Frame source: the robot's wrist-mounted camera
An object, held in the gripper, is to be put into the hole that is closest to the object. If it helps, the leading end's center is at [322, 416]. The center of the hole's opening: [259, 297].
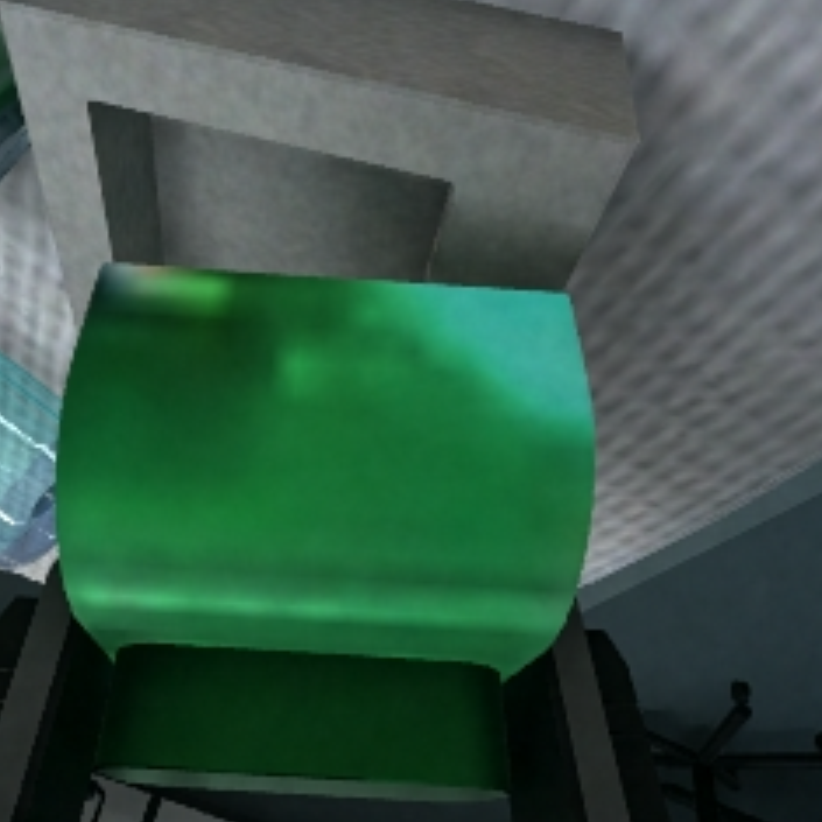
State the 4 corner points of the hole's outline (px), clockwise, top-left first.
[85, 98], [456, 182], [381, 437], [131, 372]
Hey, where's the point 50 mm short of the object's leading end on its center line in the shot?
[307, 724]
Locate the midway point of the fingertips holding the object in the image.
[311, 606]
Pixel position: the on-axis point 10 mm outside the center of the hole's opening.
[244, 328]
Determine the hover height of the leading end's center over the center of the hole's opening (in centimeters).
2.86 cm
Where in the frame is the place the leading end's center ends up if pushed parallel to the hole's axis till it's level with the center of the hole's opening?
[355, 315]
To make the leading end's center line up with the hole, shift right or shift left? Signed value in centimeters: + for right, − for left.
-1.92
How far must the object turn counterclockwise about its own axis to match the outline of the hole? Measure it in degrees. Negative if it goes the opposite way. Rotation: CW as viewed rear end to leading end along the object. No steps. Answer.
-3
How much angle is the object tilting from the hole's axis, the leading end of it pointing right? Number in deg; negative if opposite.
-13
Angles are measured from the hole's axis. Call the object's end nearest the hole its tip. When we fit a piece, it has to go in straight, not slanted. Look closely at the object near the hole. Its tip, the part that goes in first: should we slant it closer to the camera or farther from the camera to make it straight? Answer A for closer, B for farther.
B
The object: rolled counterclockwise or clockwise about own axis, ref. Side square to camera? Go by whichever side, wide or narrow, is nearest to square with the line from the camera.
clockwise
